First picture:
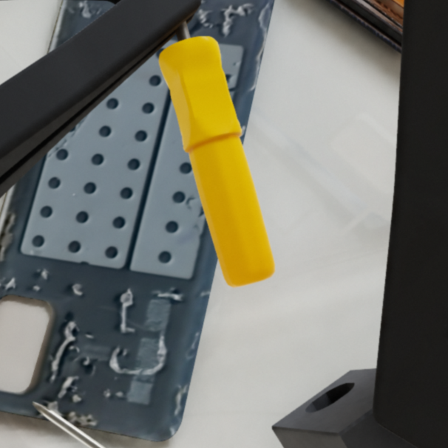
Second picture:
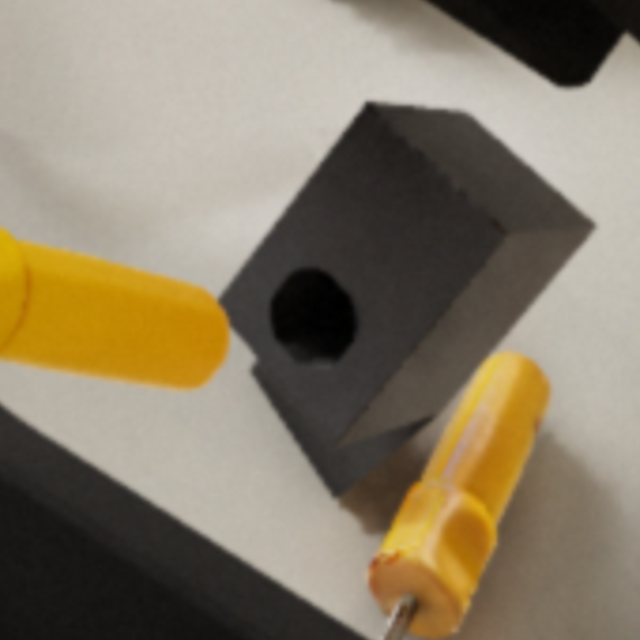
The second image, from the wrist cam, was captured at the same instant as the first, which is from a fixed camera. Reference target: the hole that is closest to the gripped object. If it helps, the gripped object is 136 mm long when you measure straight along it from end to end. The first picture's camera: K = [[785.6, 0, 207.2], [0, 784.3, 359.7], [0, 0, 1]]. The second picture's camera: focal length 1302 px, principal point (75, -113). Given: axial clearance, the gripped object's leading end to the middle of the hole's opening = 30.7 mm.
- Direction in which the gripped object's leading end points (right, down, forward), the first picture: [0.28, 0.96, 0.07]
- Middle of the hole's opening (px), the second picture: (312, 317)
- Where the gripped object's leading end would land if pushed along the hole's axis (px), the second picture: (332, 318)

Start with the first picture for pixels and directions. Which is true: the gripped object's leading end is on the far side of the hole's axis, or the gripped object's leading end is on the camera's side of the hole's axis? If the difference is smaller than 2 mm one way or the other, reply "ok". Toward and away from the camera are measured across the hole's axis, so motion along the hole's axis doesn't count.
Camera's side

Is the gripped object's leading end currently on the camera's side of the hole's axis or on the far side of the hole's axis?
Camera's side

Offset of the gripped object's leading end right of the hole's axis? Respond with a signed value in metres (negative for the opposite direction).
-0.0012

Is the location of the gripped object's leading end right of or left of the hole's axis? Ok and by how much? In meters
Left, 0.0012 m
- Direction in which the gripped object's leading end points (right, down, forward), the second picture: [0.74, 0.35, 0.57]
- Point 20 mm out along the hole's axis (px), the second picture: (230, 331)
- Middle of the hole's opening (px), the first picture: (329, 397)

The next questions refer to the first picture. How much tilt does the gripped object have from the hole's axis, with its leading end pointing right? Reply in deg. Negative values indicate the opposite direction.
-15.7

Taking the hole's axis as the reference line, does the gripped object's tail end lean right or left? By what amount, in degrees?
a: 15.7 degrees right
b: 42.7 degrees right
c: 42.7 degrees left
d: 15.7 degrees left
a
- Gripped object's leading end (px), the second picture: (201, 340)
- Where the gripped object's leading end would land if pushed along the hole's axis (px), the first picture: (326, 402)
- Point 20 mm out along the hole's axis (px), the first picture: (282, 321)
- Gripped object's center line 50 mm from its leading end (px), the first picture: (188, 54)

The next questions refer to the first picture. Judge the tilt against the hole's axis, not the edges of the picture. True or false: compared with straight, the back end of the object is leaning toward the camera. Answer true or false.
false

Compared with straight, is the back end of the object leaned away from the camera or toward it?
Away from the camera
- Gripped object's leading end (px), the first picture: (252, 283)
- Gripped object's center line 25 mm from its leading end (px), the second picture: (31, 304)
